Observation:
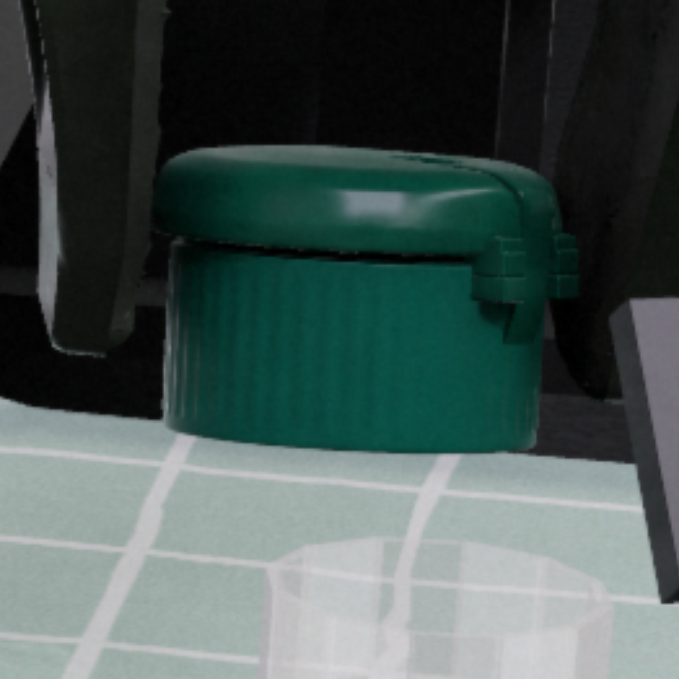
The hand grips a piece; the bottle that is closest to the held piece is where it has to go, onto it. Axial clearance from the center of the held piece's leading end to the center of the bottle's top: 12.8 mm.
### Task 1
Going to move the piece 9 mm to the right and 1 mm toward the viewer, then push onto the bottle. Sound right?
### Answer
Not yet. Tilt the piece's tail end 10 degrees toward the viewer, pivoting on its bottom. Then make that move, and guide it straight on.

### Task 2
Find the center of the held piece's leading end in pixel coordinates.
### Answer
x=349, y=437

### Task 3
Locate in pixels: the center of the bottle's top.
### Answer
x=438, y=586

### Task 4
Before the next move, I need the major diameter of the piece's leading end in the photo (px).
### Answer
372 px

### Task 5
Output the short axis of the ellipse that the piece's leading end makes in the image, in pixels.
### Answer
31 px

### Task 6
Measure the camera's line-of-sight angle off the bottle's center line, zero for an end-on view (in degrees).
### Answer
74 degrees

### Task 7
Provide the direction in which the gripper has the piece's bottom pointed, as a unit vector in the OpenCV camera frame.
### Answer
[-0.05, 0.99, 0.11]

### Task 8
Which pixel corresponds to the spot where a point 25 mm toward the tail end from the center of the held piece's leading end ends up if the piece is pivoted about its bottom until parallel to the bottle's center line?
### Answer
x=369, y=163

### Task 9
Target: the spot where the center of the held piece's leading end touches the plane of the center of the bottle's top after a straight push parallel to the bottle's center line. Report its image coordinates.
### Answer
x=339, y=575

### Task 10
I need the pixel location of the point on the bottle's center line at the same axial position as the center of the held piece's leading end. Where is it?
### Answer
x=449, y=448
